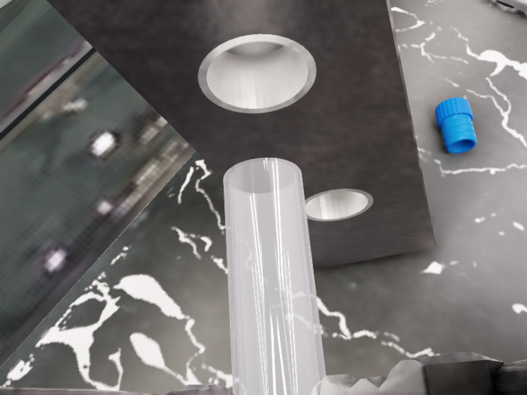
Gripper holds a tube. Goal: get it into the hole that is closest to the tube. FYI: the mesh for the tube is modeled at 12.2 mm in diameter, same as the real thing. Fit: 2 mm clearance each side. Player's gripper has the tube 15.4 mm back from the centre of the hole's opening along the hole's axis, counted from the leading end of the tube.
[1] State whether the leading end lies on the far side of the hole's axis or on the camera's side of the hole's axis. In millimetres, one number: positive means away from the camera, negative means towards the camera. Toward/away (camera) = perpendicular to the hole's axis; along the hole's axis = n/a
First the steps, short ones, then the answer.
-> Leading end at (262, 178), hole at (257, 77)
Gap along the axis ≈ 15.4 mm
Pushed straight in, it lands at (255, 98)
Its miss has a component of 20.2 px away from the camera
Scale that way ≈ 3.88 px/mm
Offset = 20.2 / 3.88 = 5.2 mm
=> 5.2
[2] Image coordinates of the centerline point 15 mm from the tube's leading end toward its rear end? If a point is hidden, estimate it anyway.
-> (270, 270)
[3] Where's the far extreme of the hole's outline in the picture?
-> (259, 108)
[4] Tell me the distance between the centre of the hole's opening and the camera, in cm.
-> 8.2 cm
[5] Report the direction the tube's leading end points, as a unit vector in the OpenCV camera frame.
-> [-0.07, -0.89, 0.45]
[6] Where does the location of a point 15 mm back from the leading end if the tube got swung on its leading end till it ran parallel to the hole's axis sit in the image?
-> (270, 270)
